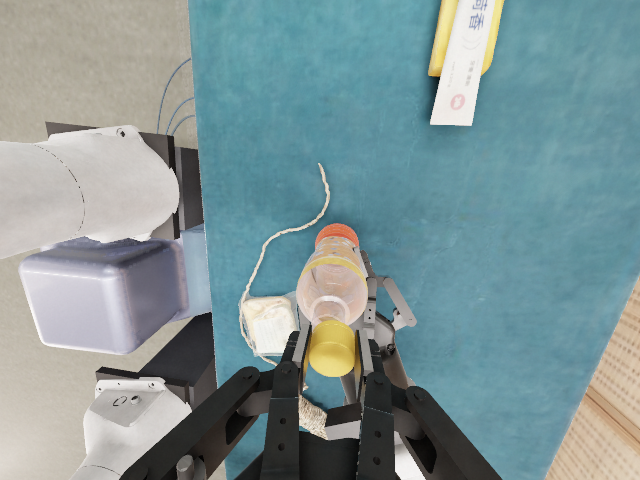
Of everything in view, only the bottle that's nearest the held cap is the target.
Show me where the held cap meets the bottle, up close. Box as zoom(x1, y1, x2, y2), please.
zoom(290, 290, 390, 390)
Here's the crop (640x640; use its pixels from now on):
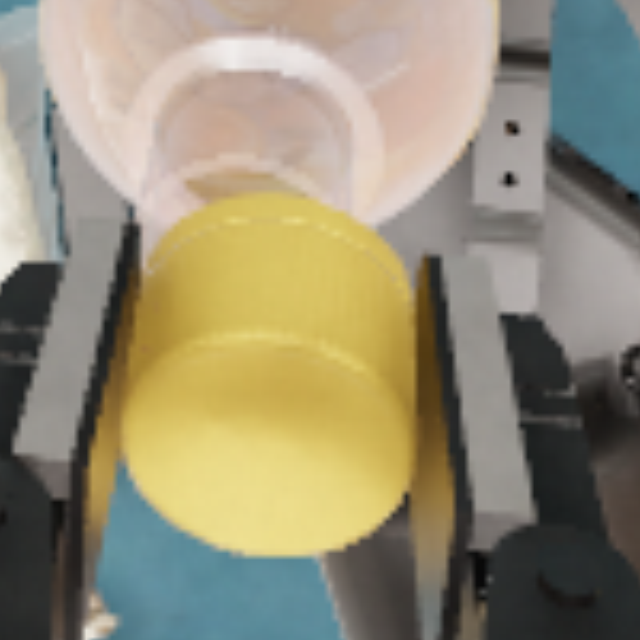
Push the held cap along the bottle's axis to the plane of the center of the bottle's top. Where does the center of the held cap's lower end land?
[276, 288]
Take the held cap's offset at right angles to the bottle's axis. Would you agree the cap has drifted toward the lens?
No
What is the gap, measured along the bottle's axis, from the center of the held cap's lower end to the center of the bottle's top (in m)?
0.003 m
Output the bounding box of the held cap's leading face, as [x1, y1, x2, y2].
[140, 193, 413, 409]
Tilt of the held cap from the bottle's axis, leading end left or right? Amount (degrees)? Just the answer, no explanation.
0°
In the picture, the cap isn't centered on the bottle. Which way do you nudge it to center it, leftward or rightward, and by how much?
Leftward, 4 mm
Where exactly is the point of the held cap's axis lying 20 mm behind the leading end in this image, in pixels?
[265, 453]
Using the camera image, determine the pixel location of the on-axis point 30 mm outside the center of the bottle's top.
[222, 456]
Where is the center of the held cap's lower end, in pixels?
[275, 305]
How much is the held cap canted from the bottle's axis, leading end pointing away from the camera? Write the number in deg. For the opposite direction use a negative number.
-5
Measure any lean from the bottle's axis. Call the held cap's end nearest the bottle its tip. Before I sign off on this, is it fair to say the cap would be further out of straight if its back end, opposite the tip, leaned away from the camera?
Yes
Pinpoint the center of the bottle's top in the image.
[241, 254]
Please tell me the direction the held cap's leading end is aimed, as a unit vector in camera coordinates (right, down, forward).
[0.10, -0.36, 0.93]
